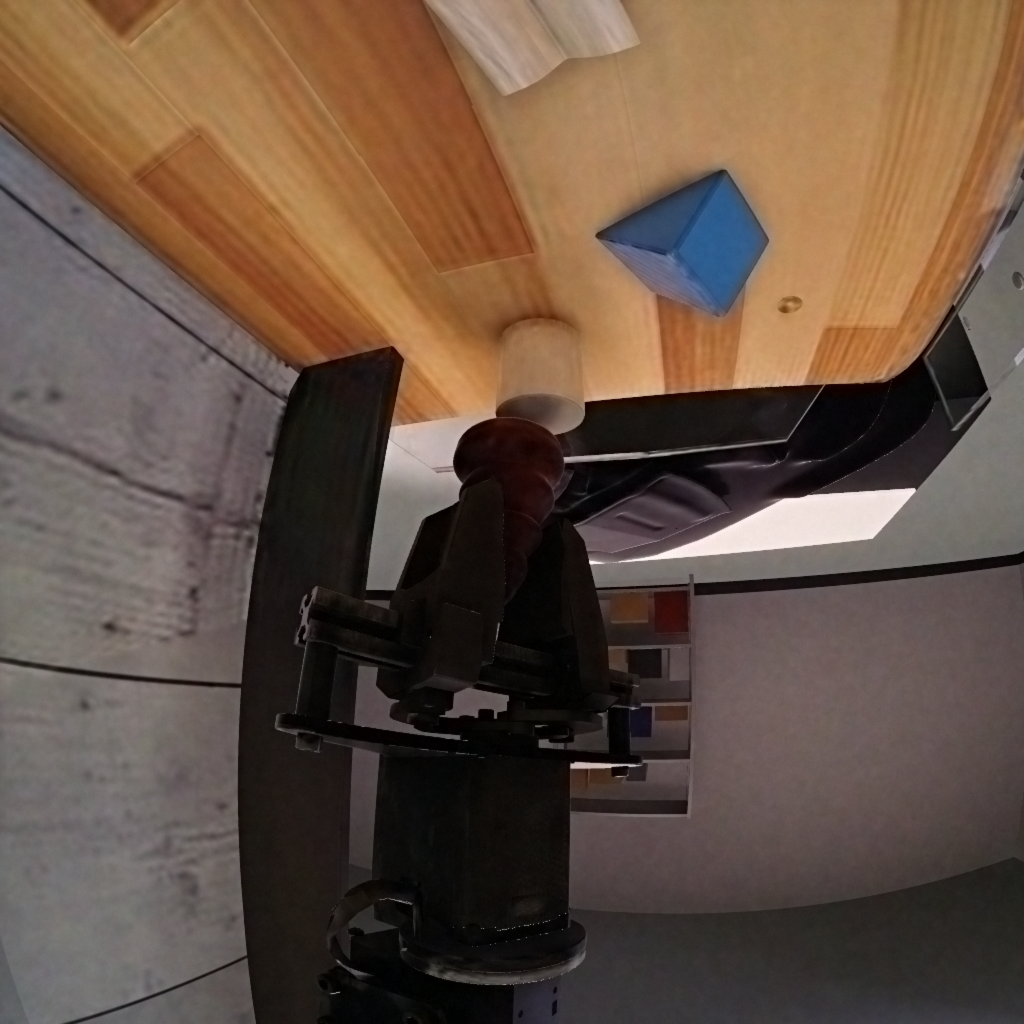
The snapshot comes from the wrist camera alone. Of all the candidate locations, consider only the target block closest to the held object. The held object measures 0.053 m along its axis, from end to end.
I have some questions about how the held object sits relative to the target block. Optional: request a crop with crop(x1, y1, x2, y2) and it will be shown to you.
crop(410, 340, 640, 570)
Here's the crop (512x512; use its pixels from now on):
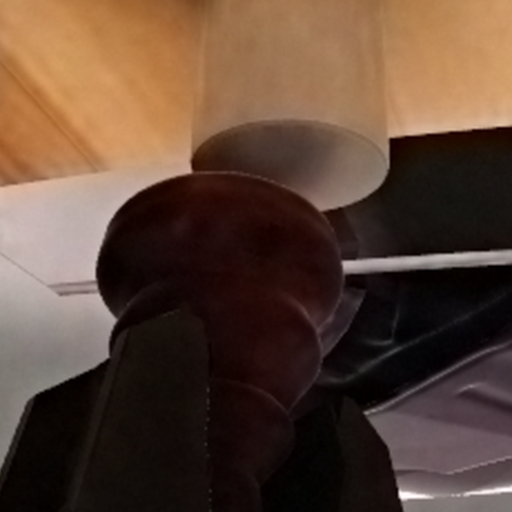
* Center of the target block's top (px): (289, 172)
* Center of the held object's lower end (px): (222, 235)
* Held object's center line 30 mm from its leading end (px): (211, 424)
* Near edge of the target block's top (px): (293, 121)
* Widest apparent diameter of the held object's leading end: 216 px
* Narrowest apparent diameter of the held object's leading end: 134 px
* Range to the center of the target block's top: 16.2 cm
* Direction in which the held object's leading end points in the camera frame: [0.04, -0.86, 0.51]
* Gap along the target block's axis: 10.4 mm
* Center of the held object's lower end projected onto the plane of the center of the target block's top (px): (224, 169)
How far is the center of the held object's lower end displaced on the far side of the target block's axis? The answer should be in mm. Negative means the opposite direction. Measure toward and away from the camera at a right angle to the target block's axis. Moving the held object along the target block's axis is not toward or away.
-0.6
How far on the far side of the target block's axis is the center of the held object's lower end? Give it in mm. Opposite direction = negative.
-0.6
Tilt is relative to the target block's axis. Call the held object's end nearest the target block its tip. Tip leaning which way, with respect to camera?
Away from the camera.
